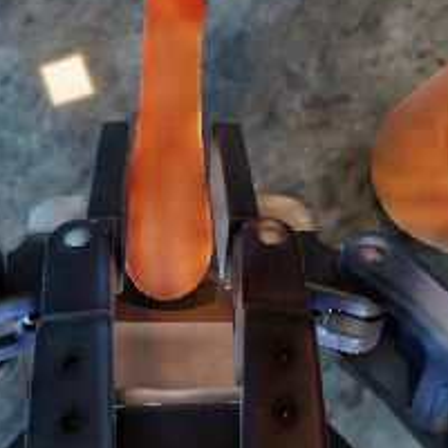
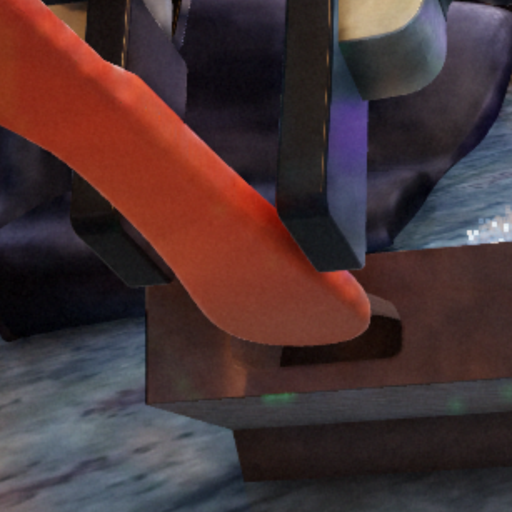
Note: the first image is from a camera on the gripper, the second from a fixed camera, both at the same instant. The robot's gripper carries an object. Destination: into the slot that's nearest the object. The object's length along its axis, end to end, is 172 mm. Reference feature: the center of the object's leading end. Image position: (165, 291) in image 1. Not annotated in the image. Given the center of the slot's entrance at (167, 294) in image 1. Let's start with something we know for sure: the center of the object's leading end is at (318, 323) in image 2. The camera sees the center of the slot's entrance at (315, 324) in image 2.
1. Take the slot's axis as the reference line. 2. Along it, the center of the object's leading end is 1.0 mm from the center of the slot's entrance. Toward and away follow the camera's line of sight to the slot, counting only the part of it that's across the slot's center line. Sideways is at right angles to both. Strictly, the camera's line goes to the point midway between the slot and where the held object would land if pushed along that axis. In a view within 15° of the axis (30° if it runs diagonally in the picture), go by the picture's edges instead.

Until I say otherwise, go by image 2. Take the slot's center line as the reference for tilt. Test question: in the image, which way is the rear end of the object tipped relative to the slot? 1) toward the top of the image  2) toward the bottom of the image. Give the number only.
1
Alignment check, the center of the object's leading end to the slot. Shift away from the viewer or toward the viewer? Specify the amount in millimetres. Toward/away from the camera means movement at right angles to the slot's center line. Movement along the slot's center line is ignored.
away, 1 mm
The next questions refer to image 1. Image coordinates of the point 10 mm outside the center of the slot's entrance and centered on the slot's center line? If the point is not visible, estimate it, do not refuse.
(169, 266)
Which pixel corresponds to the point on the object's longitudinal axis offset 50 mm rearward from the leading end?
(173, 141)
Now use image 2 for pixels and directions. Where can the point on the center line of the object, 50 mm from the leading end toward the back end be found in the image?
(206, 222)
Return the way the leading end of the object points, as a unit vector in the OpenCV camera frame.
[0.18, 0.24, 0.95]
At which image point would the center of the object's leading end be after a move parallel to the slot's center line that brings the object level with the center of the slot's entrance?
(319, 324)
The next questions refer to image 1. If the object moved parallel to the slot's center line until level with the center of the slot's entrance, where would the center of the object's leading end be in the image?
(165, 294)
